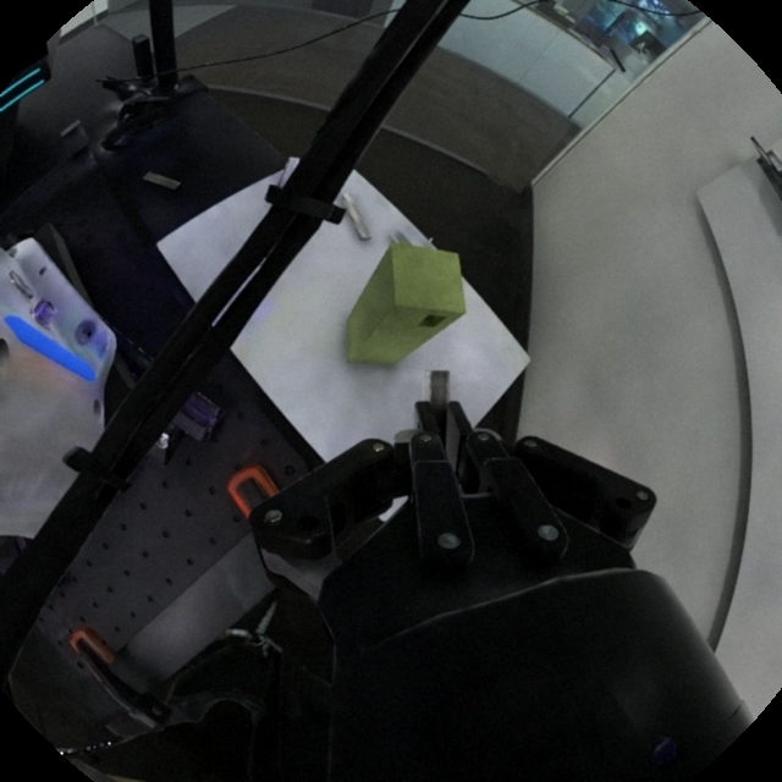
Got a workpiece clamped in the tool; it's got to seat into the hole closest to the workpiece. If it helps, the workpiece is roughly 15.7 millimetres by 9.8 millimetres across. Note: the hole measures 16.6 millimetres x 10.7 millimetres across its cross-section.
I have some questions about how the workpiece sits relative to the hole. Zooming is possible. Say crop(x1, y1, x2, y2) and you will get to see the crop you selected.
crop(350, 290, 520, 460)
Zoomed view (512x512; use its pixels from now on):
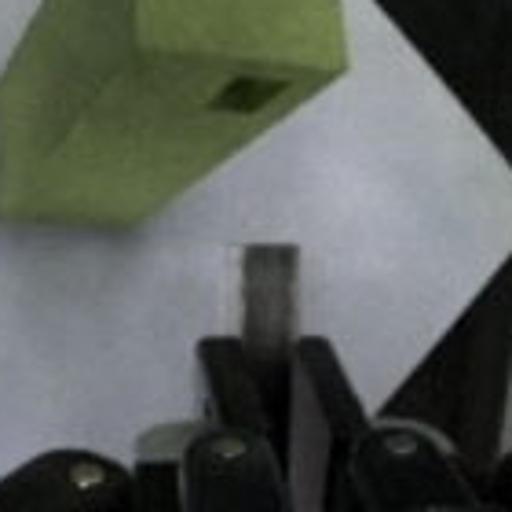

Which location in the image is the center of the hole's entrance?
[246, 96]

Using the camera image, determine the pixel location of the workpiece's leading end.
[258, 243]

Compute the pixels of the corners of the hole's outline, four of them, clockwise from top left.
[199, 109], [238, 75], [294, 81], [252, 114]

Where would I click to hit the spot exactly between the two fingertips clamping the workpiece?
[259, 388]

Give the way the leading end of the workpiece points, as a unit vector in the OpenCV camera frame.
[0.01, -1.00, -0.02]

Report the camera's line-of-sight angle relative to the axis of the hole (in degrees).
69.1 degrees

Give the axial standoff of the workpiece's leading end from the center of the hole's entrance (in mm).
26.5 mm

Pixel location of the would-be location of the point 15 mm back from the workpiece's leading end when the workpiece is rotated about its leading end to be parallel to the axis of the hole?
[265, 332]

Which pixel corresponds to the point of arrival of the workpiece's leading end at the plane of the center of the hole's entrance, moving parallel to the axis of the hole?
[246, 96]

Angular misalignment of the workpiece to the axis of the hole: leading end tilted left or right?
right

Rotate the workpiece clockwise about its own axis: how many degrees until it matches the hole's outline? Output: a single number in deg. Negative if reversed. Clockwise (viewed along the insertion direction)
9.2

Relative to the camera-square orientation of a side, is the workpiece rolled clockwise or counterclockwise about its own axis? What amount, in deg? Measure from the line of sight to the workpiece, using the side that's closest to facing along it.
clockwise, 17.5 degrees

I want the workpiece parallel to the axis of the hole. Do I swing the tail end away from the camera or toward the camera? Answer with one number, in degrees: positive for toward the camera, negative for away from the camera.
10.4

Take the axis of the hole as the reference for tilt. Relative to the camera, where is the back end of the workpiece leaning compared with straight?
Away from the camera

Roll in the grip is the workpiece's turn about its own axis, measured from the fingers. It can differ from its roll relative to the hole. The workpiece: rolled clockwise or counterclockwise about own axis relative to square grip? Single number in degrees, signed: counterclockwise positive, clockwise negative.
-8.2
